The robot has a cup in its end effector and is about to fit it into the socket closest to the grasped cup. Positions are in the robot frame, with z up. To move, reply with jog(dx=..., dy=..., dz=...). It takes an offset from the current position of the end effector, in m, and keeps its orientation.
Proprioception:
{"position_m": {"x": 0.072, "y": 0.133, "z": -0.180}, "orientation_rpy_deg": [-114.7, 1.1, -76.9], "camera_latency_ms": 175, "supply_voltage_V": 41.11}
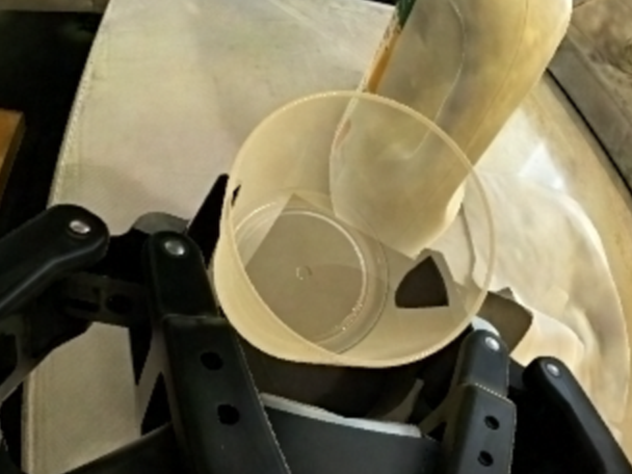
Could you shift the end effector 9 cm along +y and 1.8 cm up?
jog(dx=0.000, dy=0.090, dz=0.018)
